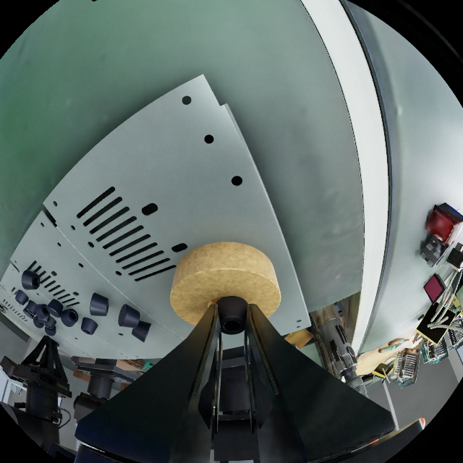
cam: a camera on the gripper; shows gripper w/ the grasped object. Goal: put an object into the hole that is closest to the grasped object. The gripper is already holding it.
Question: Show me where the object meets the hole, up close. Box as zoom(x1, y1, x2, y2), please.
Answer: zoom(180, 270, 280, 370)
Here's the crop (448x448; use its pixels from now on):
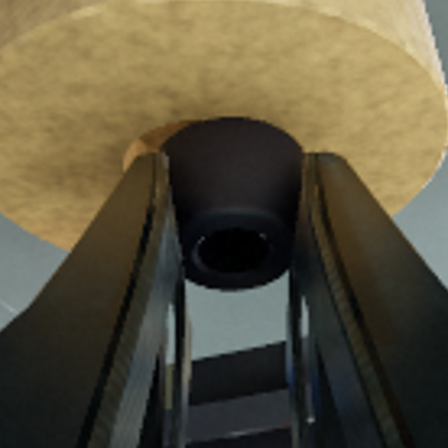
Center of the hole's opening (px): (204, 165)
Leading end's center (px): (230, 172)
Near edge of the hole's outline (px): (201, 118)
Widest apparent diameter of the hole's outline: 163 px
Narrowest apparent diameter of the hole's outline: 87 px
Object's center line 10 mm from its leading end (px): (232, 236)
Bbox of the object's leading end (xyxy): [150, 113, 309, 224]
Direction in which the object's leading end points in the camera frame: [-0.03, -0.38, 0.92]
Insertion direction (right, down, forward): [-0.05, -0.58, 0.82]
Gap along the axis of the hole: 3.1 mm
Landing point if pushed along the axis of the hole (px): (228, 151)
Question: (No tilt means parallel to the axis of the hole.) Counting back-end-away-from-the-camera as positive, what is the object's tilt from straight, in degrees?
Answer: -12.8 degrees
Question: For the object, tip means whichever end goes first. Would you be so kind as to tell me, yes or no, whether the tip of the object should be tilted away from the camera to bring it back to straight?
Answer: No
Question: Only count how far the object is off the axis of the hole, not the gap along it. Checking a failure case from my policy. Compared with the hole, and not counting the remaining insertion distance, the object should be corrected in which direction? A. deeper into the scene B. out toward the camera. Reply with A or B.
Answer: A
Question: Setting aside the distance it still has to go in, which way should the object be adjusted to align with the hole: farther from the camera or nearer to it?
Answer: Farther
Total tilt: 12.8 degrees
